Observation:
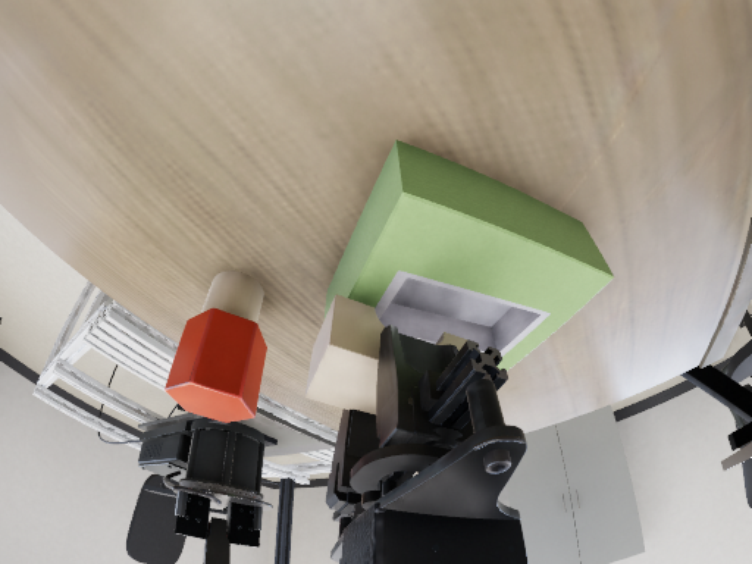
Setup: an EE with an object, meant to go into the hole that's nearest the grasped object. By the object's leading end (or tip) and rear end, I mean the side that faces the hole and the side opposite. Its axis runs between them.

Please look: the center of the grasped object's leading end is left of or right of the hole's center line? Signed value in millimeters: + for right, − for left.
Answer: -29
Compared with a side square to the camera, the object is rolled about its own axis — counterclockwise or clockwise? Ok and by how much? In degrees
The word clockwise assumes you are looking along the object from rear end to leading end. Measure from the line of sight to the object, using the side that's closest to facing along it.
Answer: 27° clockwise
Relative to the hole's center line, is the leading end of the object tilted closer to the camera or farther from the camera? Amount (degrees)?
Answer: 15° farther
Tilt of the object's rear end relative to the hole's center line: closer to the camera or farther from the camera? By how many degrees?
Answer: 15° closer
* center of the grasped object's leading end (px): [395, 344]
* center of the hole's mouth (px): [460, 322]
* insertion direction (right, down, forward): [-0.01, -0.73, 0.68]
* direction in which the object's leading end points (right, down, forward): [0.01, -0.53, 0.85]
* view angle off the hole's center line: 55°
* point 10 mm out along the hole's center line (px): [463, 341]
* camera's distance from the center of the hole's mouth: 16.1 cm
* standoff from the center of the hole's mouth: 10 mm
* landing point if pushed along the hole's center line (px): [394, 326]
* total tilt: 15°
